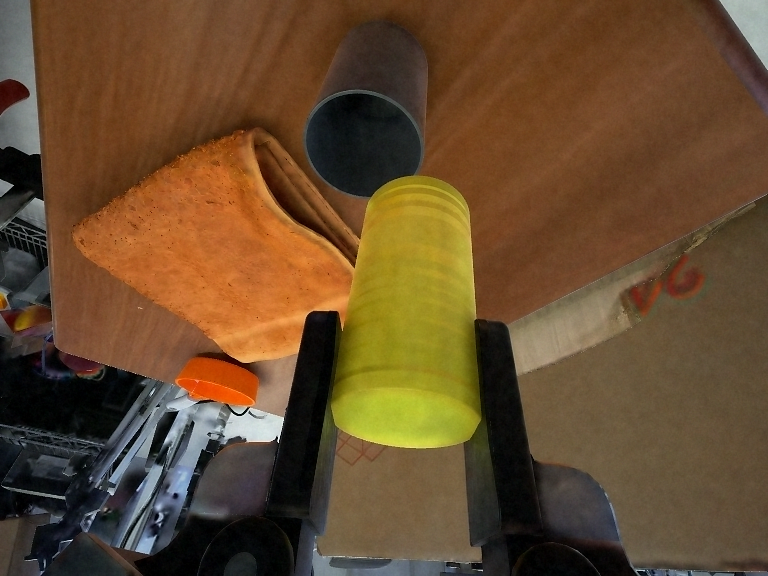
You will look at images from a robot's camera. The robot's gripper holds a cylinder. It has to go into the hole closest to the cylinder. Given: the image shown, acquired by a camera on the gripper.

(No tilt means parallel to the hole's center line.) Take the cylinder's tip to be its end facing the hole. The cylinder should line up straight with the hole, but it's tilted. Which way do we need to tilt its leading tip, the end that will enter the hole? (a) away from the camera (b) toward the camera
b

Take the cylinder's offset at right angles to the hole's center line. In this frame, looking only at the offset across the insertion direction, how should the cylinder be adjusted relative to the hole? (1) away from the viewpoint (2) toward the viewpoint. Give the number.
1

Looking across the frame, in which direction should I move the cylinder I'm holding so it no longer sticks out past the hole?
To the left.

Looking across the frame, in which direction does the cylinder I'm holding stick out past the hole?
To the right.

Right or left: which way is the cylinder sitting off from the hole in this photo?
right
